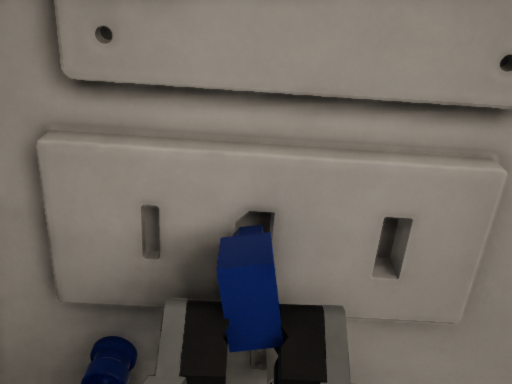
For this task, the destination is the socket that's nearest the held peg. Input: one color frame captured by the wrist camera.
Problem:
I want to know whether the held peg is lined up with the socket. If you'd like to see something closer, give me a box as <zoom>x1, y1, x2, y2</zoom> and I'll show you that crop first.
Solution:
<zoom>140, 140, 370, 370</zoom>
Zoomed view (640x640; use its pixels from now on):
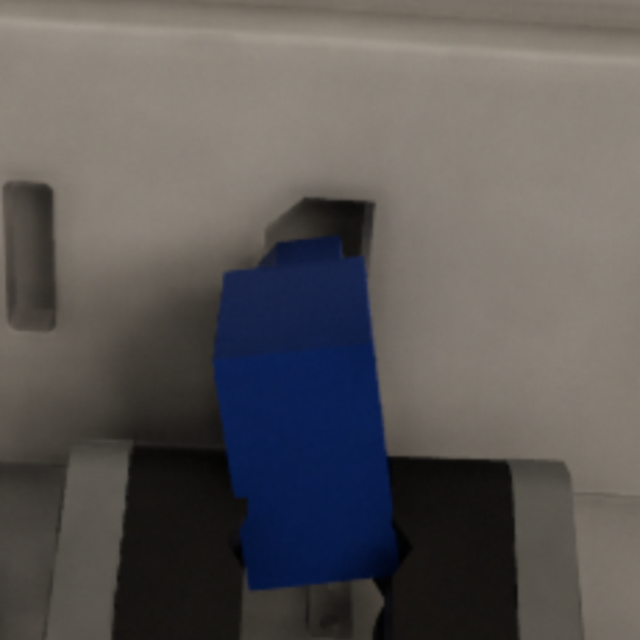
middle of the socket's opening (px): [313, 284]
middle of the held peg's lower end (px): [308, 319]
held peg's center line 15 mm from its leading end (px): [308, 397]
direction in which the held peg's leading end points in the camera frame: [-0.01, -0.33, 0.94]
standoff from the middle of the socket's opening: 3 mm
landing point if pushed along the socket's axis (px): [308, 303]
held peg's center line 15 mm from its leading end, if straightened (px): [306, 418]

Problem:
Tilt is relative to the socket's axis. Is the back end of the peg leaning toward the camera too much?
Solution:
Yes

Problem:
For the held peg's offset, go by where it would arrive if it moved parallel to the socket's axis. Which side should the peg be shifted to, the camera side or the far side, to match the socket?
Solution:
The camera side, 2 mm.
